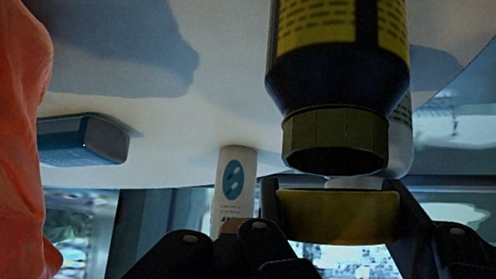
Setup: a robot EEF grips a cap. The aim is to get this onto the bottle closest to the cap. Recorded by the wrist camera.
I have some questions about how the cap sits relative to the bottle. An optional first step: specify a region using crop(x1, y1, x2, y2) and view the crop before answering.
crop(220, 90, 400, 270)
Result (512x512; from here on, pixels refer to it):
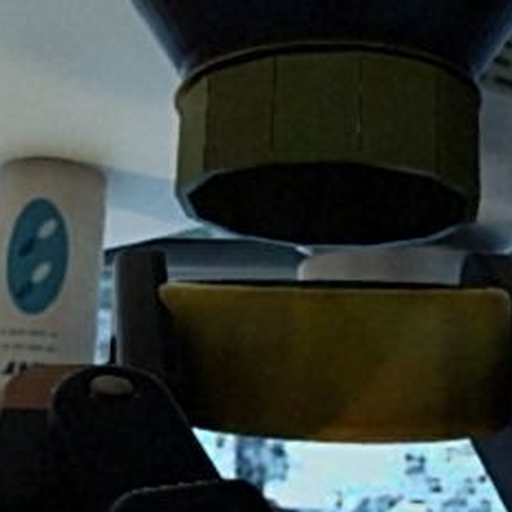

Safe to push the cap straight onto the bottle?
Not yet. Swing the cap's tail end 16° closer to the camera, pivoting on its leading end. Move the cap 3.5 mm closer to the camera. Then slide it straight on.

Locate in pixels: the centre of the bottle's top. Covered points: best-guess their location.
(325, 209)

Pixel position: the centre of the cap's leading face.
(328, 282)

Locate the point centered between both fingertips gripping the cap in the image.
(305, 311)

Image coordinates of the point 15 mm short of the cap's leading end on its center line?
(327, 408)

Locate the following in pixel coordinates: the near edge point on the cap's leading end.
(329, 287)

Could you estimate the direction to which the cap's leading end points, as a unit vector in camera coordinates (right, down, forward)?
[0.02, -1.00, 0.08]

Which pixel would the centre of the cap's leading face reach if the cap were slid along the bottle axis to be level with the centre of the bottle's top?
(329, 218)

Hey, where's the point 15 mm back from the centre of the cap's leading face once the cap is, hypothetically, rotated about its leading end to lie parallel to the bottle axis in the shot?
(327, 407)
